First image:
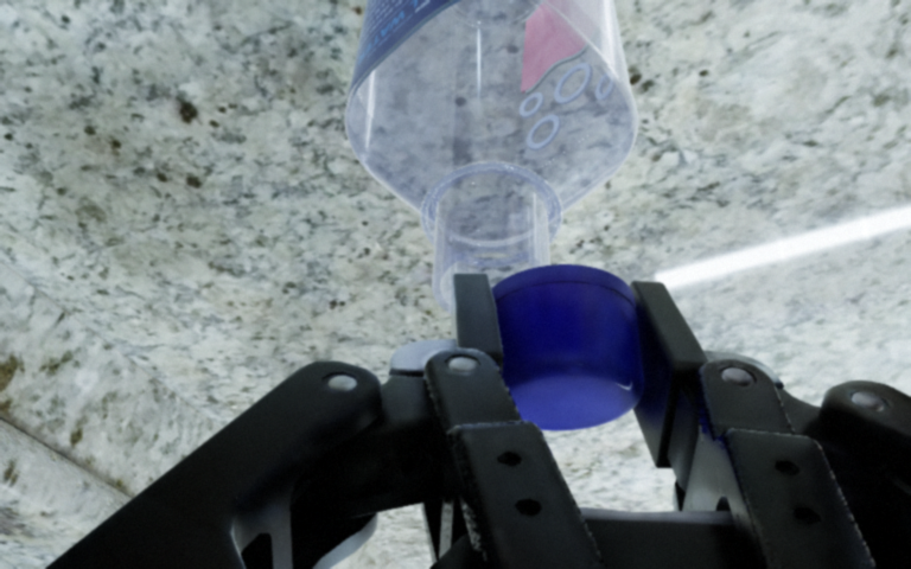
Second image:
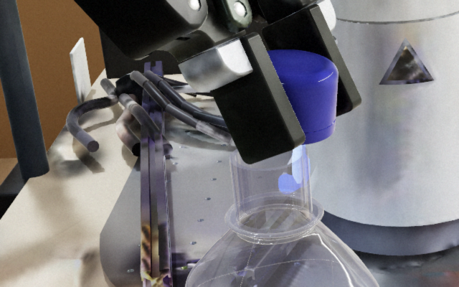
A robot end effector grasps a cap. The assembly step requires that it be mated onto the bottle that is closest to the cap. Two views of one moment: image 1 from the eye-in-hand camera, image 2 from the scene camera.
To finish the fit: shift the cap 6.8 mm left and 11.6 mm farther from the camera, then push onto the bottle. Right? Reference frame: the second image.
Not yet. That move goes the wrong way. Tilt the cap's back end 7° left and 3° farther from the camera, pivoting on its leading end. Shift the cap 6.8 mm left and 11.6 mm closer to the camera. Then push it straight on.
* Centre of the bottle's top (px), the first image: (491, 288)
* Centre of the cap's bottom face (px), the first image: (557, 306)
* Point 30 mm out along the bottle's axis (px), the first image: (492, 410)
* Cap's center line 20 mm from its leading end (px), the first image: (564, 395)
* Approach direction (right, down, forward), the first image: [0.03, -0.75, 0.66]
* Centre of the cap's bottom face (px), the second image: (287, 125)
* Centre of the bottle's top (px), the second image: (268, 154)
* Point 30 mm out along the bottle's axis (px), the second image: (260, 64)
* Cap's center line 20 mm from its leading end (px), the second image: (290, 68)
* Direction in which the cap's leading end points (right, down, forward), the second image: [-0.03, 0.91, 0.42]
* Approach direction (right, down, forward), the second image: [0.10, 0.92, 0.37]
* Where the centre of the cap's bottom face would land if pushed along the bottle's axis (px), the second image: (288, 139)
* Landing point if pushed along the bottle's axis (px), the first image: (555, 288)

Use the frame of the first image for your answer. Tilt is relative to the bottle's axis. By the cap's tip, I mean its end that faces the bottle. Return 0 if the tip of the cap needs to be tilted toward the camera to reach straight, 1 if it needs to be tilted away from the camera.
1
